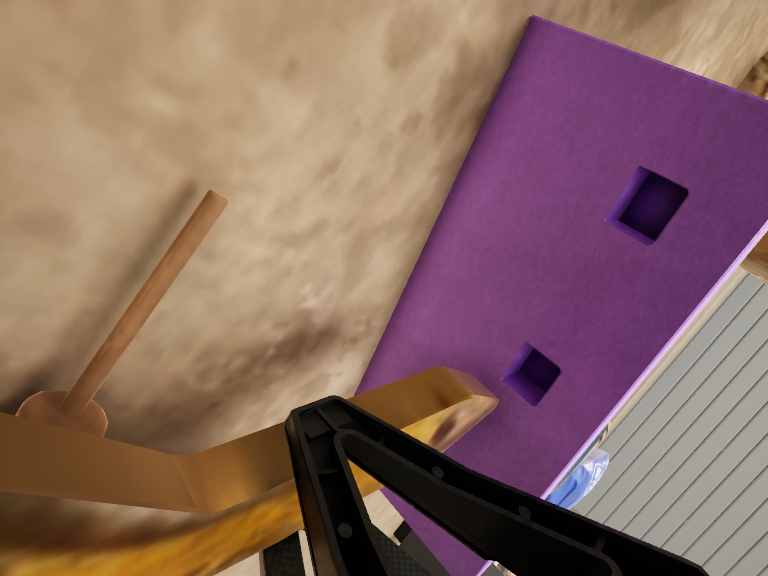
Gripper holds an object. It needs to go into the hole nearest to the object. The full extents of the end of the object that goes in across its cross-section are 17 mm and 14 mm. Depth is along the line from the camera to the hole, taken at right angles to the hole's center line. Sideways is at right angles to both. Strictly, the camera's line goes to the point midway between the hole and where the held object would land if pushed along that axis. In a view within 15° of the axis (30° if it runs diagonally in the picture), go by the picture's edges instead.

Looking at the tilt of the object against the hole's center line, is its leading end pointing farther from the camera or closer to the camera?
closer
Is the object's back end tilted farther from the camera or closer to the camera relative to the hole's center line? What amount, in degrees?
farther, 5°
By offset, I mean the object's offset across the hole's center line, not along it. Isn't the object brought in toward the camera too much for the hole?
No
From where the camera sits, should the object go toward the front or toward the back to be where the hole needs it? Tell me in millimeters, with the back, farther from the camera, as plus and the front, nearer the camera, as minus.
-11 mm
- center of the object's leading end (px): (485, 389)
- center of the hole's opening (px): (530, 374)
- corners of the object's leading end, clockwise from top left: (473, 372), (502, 399), (497, 406), (469, 380)
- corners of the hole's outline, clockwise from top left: (525, 341), (562, 369), (535, 408), (501, 379)
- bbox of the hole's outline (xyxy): [501, 341, 562, 408]
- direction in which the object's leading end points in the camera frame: [0.73, -0.13, 0.67]
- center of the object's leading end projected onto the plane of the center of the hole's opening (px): (503, 380)
